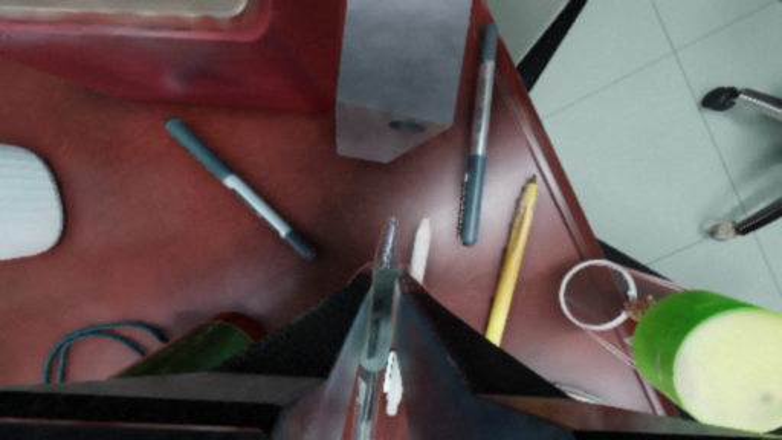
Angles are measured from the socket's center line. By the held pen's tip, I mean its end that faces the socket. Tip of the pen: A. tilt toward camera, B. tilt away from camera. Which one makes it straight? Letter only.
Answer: B

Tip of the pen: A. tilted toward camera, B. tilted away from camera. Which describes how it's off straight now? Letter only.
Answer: A
